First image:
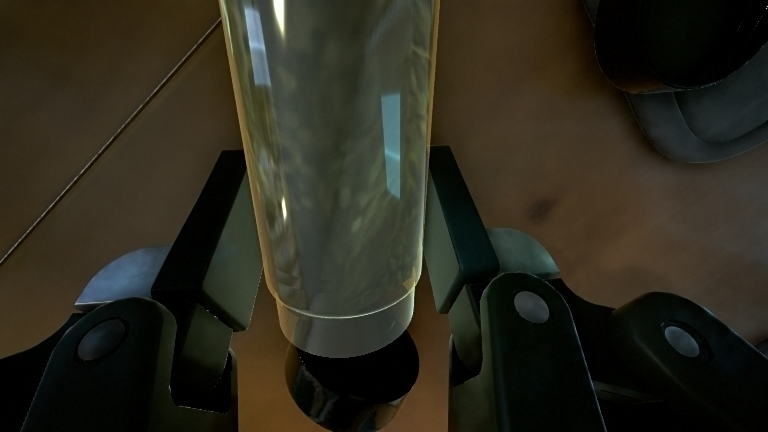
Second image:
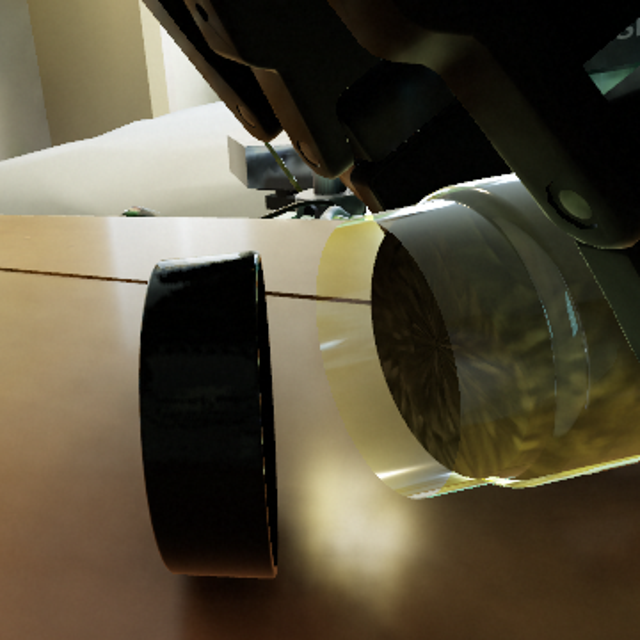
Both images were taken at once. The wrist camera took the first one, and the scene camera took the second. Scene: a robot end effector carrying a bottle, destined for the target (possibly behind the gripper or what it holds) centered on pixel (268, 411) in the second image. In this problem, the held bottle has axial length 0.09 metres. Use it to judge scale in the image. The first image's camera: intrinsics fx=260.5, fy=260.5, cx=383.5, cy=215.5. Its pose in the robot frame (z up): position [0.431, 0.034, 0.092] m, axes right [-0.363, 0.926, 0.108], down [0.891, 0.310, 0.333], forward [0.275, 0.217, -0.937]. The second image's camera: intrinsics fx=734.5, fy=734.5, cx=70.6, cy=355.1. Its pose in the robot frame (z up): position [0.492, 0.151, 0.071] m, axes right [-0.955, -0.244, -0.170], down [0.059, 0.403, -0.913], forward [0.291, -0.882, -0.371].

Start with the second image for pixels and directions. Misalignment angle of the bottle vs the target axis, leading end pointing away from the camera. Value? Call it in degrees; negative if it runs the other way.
-18.6
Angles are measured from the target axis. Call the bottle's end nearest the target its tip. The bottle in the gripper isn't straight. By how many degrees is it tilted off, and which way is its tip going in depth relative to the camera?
18.6°, tip toward the camera
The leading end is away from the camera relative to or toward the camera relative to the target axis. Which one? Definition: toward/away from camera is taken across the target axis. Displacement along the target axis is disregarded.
Away
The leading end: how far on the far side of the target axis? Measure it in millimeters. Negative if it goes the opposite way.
7.1
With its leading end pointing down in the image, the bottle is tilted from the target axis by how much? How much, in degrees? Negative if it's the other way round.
10.1
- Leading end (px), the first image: (348, 302)
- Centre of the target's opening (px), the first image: (360, 338)
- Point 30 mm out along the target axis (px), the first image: (393, 264)
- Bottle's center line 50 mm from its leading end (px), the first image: (340, 132)
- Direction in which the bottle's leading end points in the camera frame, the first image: [-0.01, 0.94, 0.35]
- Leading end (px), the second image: (375, 358)
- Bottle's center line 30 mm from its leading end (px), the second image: (578, 313)
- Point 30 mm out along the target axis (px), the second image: (516, 403)
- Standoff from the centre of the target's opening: 14.7 mm
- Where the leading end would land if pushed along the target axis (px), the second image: (268, 363)
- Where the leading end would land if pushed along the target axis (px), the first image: (333, 339)
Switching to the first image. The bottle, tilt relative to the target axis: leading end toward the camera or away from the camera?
Away
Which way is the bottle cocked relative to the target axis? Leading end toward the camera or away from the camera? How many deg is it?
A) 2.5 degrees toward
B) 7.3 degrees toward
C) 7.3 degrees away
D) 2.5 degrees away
C
